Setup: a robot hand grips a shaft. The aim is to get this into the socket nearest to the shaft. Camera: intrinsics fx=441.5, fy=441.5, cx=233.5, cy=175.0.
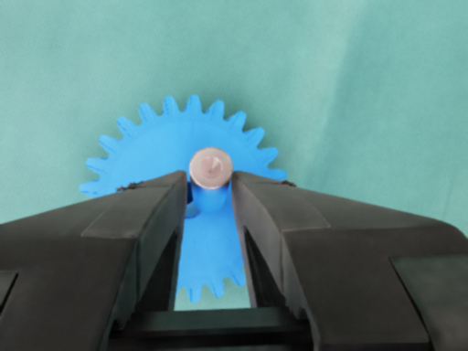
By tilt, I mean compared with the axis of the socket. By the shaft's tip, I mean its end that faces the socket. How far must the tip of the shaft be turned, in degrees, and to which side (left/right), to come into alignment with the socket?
5 degrees, left
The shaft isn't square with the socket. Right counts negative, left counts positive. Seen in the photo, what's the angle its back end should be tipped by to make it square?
-5°
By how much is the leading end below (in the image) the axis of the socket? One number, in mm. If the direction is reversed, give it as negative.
-1
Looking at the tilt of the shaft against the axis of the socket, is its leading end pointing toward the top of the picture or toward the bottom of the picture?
Down
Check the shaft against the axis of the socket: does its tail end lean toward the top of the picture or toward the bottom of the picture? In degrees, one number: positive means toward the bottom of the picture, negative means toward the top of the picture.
-15
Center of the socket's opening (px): (188, 199)
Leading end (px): (208, 198)
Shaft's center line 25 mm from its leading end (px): (209, 185)
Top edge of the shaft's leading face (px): (208, 182)
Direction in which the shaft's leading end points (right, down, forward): [-0.07, 0.22, 0.97]
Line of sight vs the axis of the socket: 6°
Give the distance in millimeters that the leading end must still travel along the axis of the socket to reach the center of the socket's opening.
Hard to tell from nearly end-on: about 0 to 13 mm. A side view would settle it.
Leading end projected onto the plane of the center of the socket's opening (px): (207, 197)
